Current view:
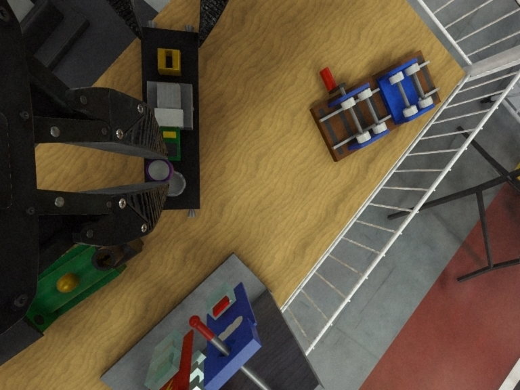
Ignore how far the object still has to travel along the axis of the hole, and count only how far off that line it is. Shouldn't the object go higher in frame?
No
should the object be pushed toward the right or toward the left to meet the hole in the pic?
toward the right
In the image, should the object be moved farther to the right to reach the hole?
Yes
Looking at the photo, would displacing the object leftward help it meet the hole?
No
